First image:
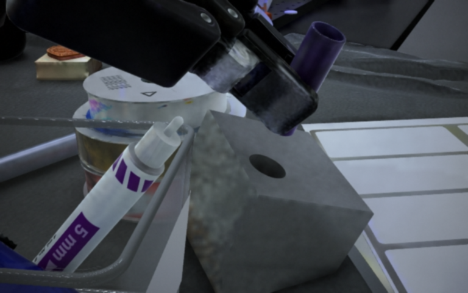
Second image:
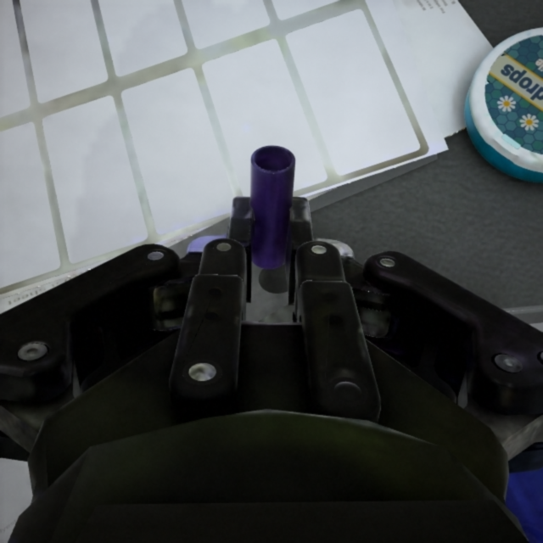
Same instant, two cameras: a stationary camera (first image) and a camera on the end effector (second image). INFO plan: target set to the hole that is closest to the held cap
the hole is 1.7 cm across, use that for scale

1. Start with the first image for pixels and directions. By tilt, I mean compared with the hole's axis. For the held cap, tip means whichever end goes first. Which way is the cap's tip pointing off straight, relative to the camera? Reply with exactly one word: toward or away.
away

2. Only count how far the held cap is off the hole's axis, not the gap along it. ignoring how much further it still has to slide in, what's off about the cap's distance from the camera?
it's too far

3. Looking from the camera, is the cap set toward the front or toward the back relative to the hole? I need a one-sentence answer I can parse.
It is set toward the back.

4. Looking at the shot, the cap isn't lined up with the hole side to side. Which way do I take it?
Right
